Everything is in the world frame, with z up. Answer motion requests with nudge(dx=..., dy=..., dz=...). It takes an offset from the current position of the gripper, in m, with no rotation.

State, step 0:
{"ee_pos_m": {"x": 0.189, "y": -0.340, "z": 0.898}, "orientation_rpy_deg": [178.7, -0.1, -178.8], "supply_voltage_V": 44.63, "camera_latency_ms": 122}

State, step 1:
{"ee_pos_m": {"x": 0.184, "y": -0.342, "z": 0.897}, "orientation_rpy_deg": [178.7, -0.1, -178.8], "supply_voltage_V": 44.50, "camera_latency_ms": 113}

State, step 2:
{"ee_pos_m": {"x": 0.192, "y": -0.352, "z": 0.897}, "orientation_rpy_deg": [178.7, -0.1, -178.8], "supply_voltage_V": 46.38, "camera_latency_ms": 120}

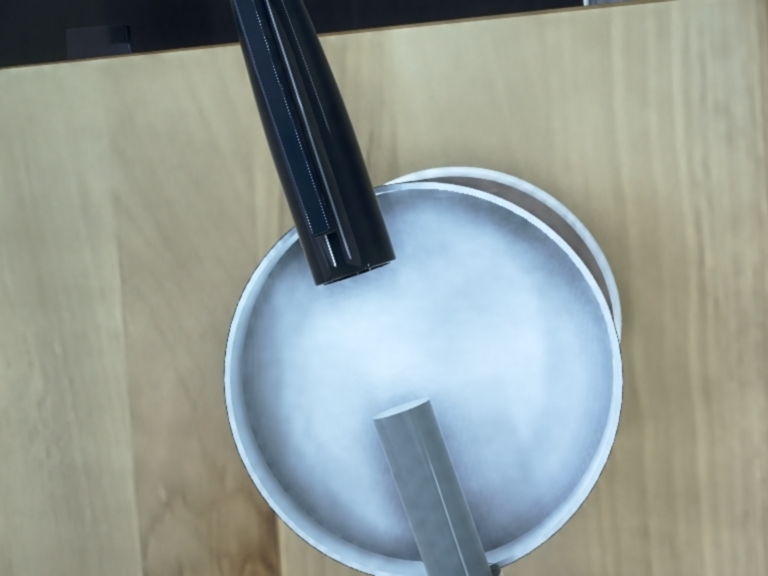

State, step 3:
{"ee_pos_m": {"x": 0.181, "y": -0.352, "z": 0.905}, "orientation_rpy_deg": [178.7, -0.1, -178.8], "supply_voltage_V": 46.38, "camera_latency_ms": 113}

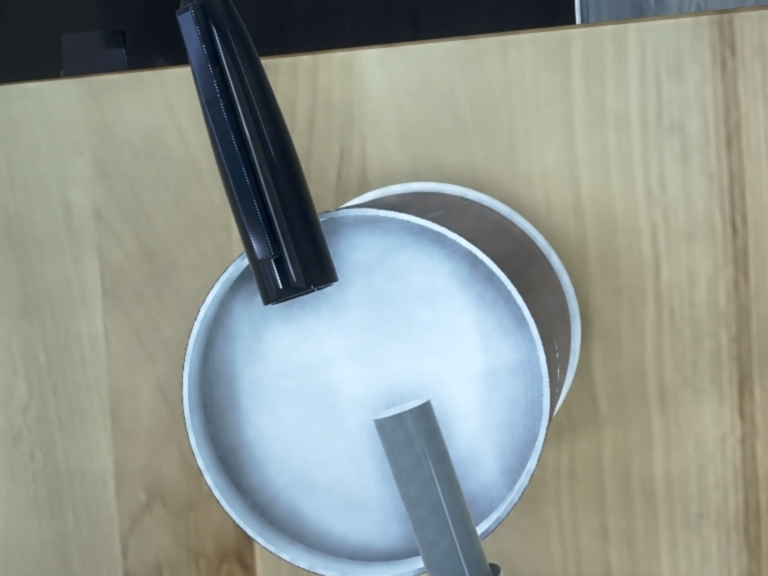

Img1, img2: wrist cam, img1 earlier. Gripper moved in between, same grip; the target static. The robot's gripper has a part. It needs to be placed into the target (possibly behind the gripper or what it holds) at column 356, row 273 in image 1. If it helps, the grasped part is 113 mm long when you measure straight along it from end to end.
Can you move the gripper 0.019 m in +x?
nudge(dx=0.019, dy=0.000, dz=0.000)
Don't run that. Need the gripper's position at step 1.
{"x": 0.184, "y": -0.342, "z": 0.897}
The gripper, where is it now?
{"x": 0.181, "y": -0.352, "z": 0.905}
